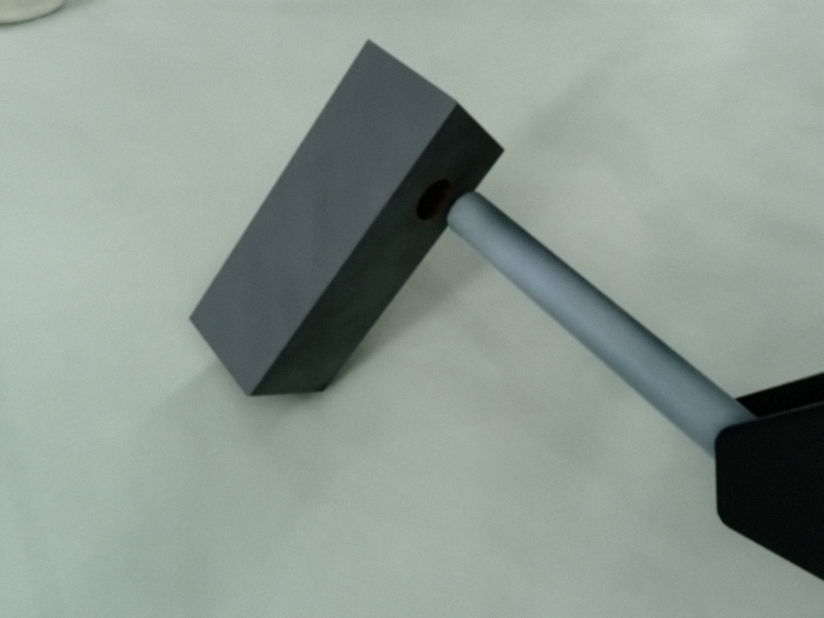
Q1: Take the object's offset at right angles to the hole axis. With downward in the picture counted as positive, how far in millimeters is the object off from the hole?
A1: -2.4 mm
